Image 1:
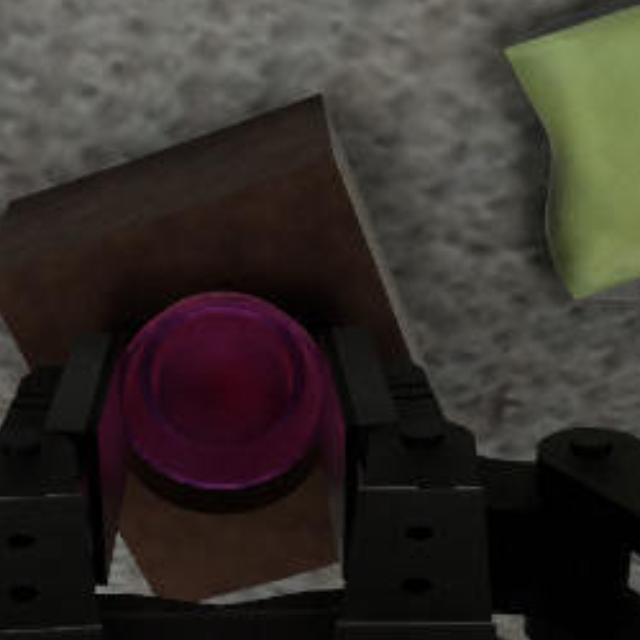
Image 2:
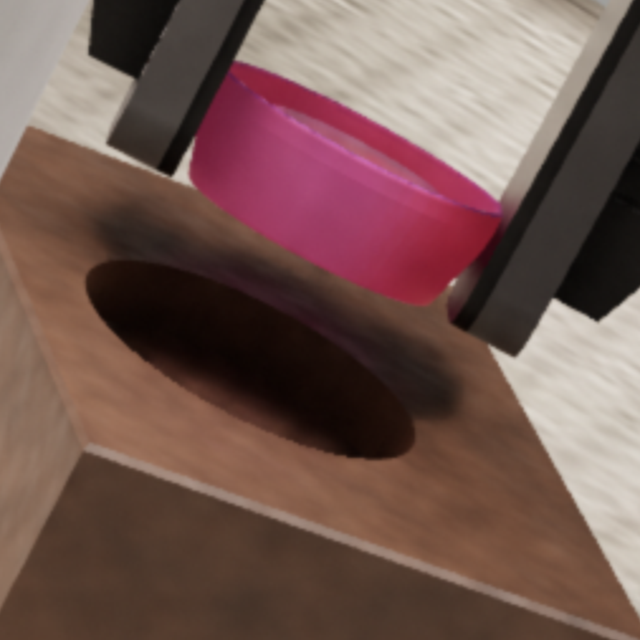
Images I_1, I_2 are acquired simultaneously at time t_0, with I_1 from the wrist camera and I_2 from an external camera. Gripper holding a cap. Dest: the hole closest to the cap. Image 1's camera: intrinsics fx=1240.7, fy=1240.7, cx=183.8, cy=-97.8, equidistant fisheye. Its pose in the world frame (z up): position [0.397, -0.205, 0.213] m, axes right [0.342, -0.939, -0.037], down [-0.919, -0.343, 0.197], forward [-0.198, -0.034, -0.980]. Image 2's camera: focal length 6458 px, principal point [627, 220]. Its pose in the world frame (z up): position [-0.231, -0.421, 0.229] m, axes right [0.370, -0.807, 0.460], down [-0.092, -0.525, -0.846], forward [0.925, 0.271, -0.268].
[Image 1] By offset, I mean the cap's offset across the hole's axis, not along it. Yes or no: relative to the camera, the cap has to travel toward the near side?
No

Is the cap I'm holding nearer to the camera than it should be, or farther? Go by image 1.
It's nearer than it should be.

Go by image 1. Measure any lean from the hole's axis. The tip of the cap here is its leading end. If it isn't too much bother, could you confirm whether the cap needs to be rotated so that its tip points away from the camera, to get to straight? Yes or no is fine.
No

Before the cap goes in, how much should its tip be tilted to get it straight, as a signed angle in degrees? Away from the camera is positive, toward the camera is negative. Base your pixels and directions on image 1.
-9°
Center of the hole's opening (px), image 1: [221, 437]
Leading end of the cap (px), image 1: [222, 368]
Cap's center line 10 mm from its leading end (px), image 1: [222, 396]
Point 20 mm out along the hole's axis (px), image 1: [219, 515]
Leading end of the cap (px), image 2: [308, 240]
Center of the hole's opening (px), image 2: [251, 358]
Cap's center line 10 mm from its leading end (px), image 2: [360, 143]
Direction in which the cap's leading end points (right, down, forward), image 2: [-0.48, 0.87, 0.11]
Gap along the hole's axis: 6.8 mm
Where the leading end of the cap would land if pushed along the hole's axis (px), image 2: [275, 302]
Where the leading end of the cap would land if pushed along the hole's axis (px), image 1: [222, 345]
